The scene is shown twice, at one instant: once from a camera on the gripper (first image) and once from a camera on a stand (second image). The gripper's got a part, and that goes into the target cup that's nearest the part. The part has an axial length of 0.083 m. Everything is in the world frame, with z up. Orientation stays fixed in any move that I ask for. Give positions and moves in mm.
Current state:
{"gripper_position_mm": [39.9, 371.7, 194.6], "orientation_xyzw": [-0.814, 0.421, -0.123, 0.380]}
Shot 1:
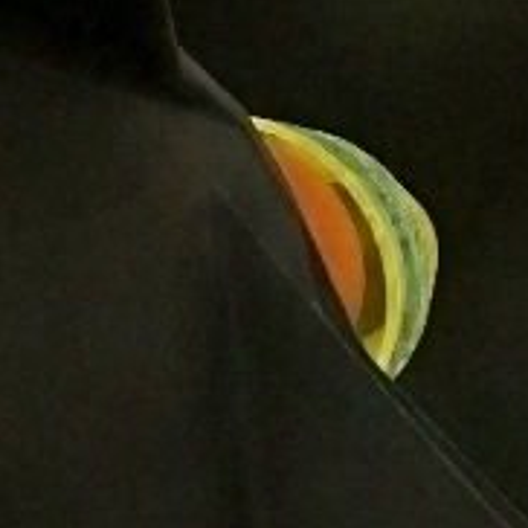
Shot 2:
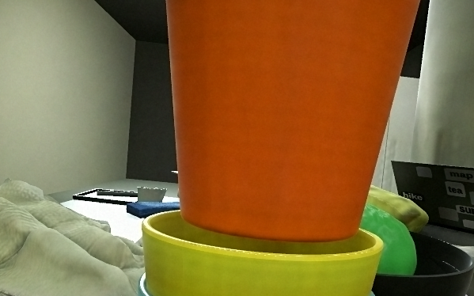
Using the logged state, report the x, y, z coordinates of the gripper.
[39.9, 371.7, 194.6]
